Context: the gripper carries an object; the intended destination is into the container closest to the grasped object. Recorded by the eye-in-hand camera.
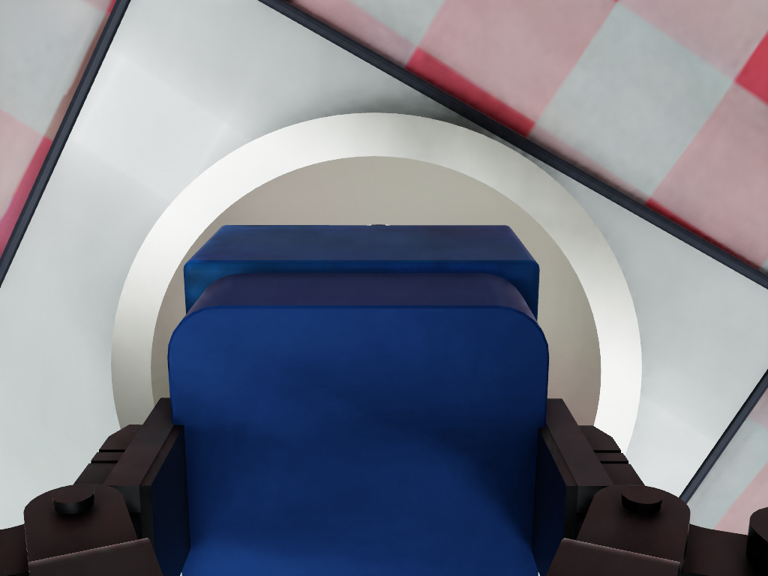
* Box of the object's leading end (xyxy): [219, 223, 511, 489]
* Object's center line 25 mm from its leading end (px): x=363, y=404
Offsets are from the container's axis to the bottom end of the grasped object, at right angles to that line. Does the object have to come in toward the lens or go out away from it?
out
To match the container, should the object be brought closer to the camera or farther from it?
Farther
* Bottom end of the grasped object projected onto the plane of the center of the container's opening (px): x=369, y=332
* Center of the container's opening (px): x=375, y=382
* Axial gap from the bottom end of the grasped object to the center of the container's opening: 23.6 mm
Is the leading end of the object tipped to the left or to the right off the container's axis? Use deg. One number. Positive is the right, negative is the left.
-1
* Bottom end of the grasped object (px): x=366, y=362
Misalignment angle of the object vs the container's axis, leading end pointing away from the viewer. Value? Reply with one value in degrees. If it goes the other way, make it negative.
-1
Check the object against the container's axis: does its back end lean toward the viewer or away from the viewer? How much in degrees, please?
1° away
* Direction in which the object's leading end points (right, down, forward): [0.00, -0.25, 0.97]
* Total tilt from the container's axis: 1°
